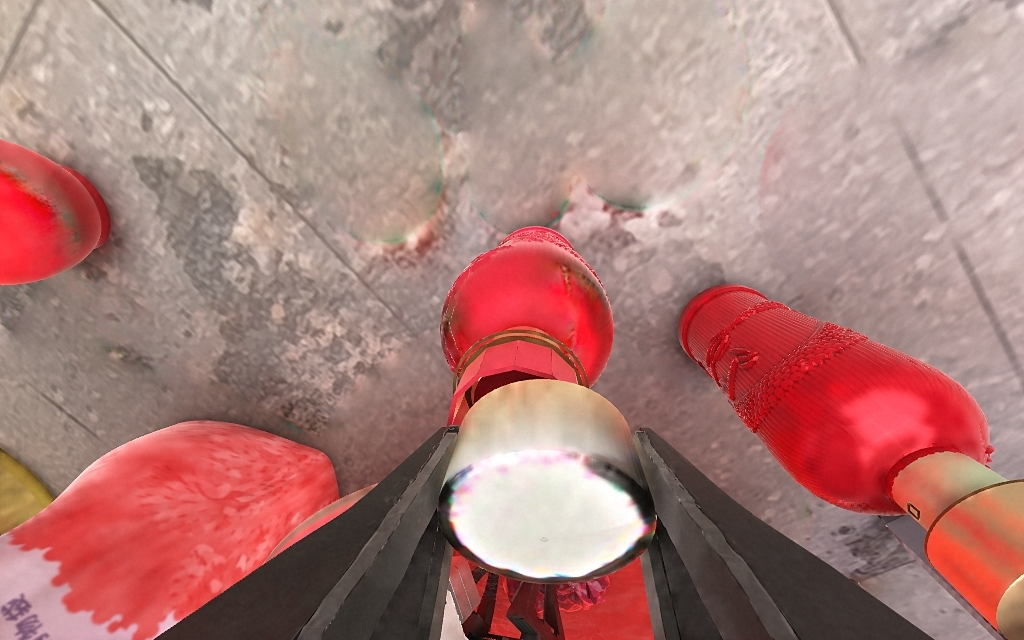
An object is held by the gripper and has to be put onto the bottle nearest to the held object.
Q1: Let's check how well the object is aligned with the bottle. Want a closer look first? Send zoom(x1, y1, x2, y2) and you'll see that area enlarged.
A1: zoom(350, 300, 660, 610)
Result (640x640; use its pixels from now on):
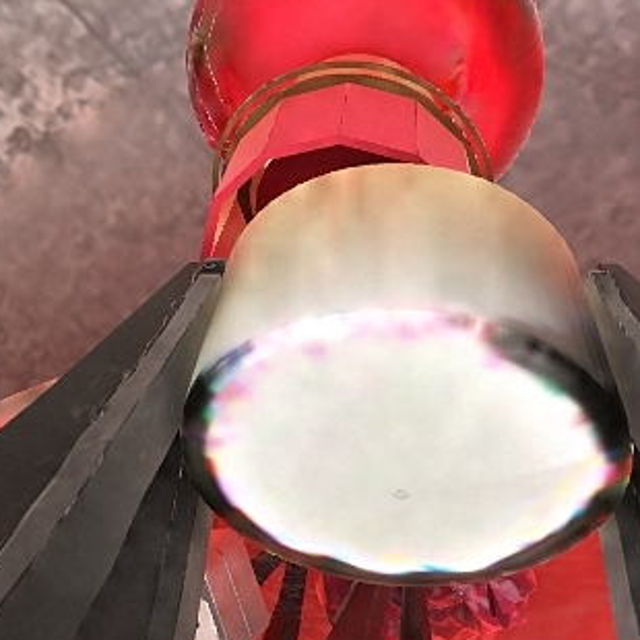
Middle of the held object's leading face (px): (399, 301)
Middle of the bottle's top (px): (342, 267)
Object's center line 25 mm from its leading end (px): (399, 497)
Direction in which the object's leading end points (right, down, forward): [0.08, -0.47, 0.88]
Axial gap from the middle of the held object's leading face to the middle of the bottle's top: 6.4 mm
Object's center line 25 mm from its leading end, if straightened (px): (398, 468)
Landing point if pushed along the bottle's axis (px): (399, 270)

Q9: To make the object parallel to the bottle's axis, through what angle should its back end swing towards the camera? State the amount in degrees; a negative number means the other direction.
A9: 9

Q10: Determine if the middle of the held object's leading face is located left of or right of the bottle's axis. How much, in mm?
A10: Right, 7.8 mm
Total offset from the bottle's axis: 7.9 mm
